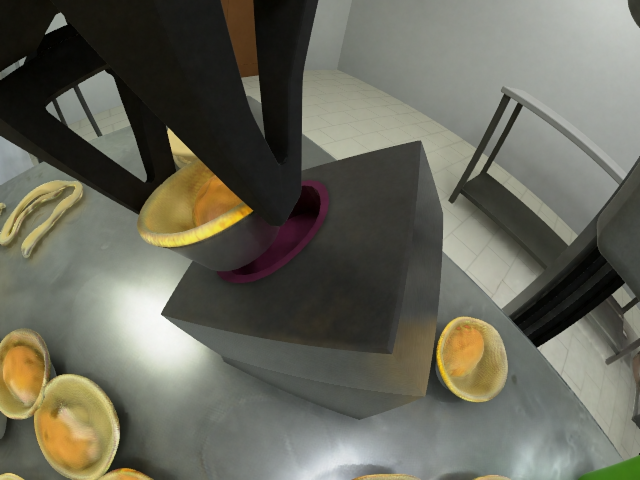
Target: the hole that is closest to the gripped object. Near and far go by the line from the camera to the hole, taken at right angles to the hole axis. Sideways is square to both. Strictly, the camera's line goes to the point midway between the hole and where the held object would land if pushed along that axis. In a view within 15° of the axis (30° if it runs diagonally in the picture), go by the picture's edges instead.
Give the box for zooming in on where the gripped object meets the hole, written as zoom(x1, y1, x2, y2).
zoom(110, 100, 370, 360)
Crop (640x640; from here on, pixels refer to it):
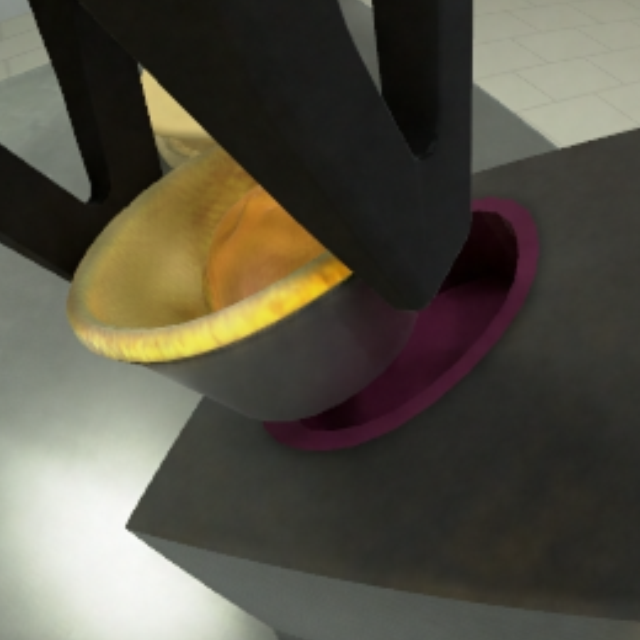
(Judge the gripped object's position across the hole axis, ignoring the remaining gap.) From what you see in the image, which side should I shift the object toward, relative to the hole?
The right
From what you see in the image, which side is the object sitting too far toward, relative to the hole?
The left
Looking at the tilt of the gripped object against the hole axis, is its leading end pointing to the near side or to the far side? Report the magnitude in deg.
far side, 8.4°
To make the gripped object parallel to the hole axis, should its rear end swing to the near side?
no
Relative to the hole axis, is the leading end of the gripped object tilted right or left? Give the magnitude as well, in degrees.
left, 10.2°
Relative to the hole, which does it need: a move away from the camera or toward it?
away
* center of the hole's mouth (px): (390, 310)
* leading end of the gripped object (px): (321, 340)
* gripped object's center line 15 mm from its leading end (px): (273, 257)
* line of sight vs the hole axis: 62.6°
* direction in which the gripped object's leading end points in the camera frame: [0.25, 0.71, 0.66]
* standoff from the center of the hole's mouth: 0.57 cm
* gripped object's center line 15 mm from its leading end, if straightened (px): (253, 264)
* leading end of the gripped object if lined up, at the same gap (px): (369, 283)
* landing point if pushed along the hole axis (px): (344, 366)
